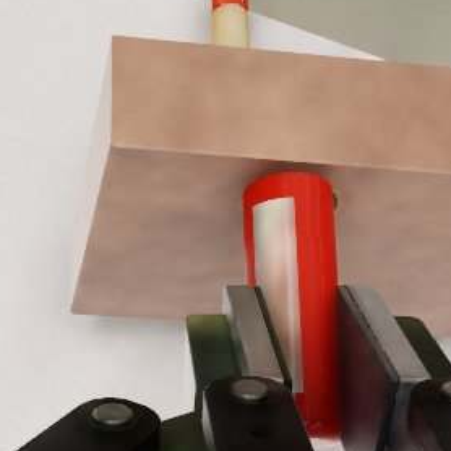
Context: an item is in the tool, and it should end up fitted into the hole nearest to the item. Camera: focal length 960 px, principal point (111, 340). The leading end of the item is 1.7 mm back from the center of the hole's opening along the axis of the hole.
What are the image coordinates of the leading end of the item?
(286, 191)
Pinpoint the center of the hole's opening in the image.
(289, 206)
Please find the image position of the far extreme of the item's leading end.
(288, 210)
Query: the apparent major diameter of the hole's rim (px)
95
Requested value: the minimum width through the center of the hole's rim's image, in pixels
45
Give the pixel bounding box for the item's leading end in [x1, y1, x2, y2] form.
[242, 171, 332, 210]
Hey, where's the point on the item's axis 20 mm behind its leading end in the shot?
(292, 295)
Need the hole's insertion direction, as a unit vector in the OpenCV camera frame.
[0.01, -0.93, 0.36]
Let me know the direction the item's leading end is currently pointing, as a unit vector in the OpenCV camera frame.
[0.01, -0.96, 0.29]
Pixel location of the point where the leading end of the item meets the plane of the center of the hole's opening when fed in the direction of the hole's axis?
(286, 183)
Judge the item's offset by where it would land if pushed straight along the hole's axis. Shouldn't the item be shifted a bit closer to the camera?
No
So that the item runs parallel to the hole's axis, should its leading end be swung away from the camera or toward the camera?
Away
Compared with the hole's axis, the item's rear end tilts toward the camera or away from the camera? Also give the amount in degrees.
4° away
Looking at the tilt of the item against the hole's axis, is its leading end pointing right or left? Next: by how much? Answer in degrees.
1° right
